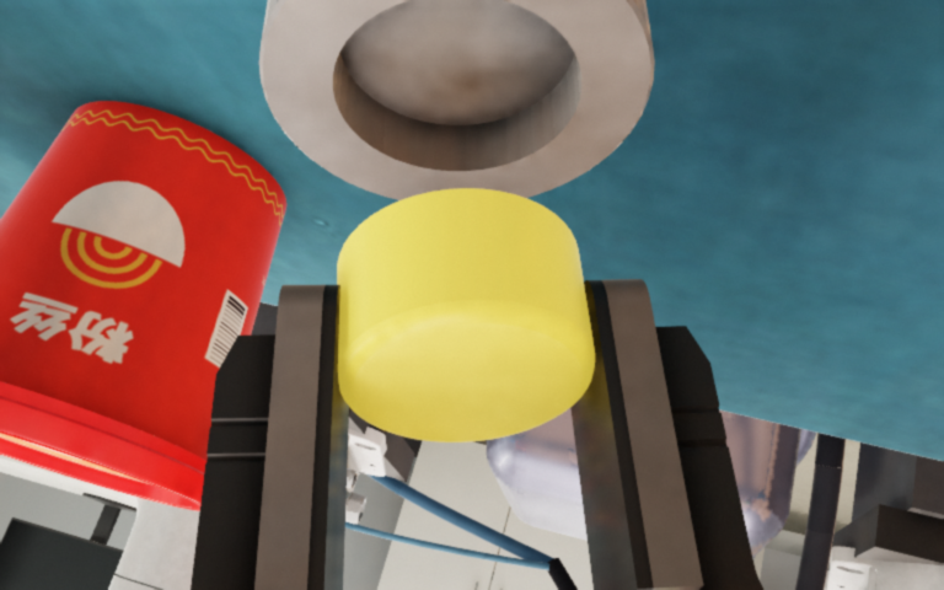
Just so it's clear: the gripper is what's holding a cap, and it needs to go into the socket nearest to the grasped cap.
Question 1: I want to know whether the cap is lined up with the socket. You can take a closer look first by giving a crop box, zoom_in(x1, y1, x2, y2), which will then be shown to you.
zoom_in(200, 0, 770, 570)
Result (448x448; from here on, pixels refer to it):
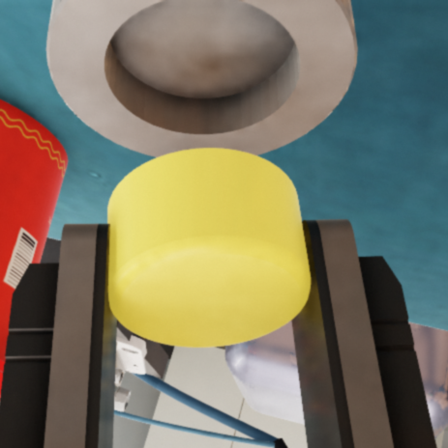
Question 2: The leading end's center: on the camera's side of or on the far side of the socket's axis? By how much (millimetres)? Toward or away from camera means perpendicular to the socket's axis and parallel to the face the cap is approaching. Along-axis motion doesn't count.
camera's side, 2 mm
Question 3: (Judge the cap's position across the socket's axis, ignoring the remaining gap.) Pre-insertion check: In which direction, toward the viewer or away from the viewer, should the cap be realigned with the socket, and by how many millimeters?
Away from the viewer, 2 mm
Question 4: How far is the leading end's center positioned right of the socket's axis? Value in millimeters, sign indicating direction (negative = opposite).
0
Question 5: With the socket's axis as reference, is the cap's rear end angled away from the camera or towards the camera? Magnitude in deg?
towards, 5°
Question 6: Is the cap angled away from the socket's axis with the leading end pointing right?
no
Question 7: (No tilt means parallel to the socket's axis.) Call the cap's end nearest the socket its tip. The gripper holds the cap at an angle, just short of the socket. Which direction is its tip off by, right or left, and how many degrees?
Left, 4 degrees
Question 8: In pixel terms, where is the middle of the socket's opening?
[202, 73]
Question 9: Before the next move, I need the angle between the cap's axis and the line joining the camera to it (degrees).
52°
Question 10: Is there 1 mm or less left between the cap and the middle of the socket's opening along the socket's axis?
no
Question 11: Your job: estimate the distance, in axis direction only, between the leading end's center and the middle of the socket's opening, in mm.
32 mm
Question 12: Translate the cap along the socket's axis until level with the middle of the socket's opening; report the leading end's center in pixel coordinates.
[203, 67]
